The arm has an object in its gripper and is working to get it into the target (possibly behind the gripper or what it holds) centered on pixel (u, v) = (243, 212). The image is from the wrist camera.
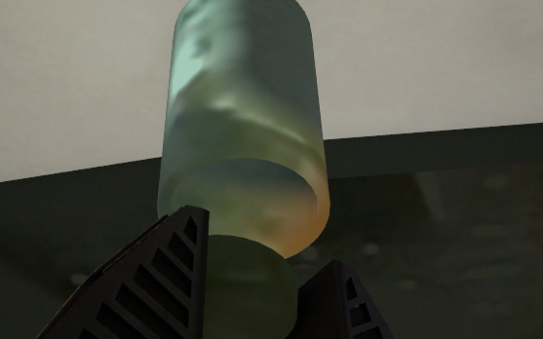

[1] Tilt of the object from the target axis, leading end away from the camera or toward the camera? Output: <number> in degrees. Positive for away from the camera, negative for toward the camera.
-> 1
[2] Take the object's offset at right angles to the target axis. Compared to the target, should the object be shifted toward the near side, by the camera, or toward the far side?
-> Toward the far side, 16 mm.
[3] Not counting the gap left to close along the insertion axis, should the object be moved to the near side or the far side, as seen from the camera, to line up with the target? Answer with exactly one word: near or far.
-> far
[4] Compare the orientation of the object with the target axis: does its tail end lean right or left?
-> left
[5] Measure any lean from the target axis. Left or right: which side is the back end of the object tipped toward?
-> Left
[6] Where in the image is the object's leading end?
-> [225, 282]
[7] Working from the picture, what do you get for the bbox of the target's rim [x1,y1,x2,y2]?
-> [168, 158, 317, 260]
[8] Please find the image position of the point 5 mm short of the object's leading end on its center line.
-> [223, 305]
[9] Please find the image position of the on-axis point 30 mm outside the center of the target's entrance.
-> [244, 325]
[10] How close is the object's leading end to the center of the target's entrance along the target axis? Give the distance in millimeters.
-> 32 mm
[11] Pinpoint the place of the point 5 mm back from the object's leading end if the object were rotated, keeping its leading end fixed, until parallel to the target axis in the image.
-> [225, 305]
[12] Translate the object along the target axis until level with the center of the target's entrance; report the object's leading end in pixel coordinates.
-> [227, 159]
